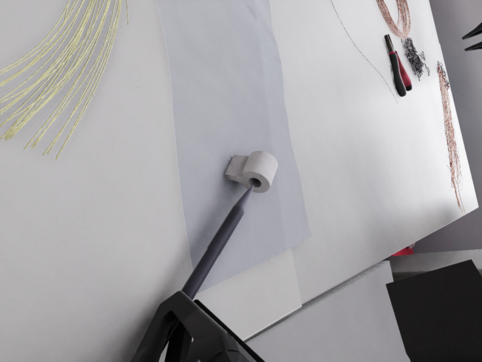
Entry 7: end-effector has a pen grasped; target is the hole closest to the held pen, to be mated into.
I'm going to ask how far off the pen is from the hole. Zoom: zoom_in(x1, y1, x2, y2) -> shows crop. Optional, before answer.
zoom_in(210, 140, 310, 240)
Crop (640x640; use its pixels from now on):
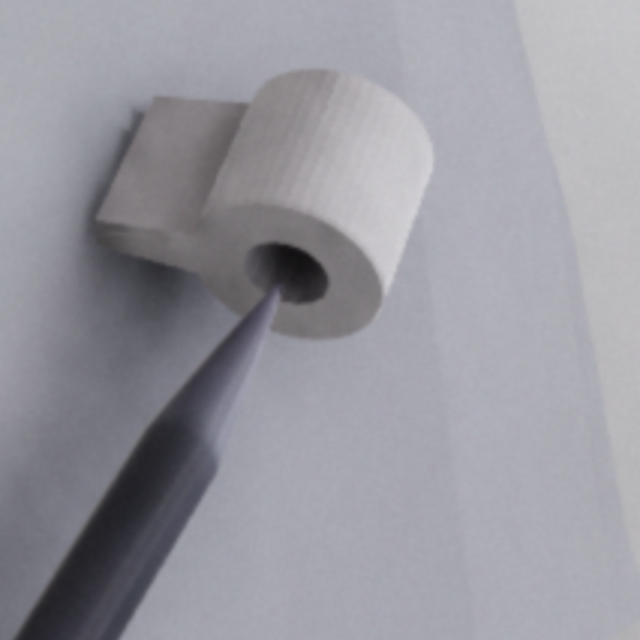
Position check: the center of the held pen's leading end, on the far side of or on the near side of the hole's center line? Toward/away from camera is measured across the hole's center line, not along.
far side
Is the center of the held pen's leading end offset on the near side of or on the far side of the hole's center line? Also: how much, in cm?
far side, 0.2 cm
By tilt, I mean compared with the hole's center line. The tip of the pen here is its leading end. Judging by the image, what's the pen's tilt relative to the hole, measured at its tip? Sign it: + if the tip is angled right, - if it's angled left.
7°
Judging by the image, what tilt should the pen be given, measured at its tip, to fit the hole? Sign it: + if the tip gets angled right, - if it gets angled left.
-7°
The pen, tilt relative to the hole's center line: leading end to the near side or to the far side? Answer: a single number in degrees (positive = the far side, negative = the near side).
1
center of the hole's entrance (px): (286, 273)
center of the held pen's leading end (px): (279, 286)
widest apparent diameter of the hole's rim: 89 px
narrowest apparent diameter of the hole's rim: 55 px
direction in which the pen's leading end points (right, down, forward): [0.42, -0.66, 0.62]
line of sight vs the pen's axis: 51°
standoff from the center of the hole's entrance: 0.1 cm
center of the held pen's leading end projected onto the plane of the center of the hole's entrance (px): (281, 280)
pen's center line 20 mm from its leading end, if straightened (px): (222, 427)
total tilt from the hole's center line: 7°
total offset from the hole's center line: 0.2 cm
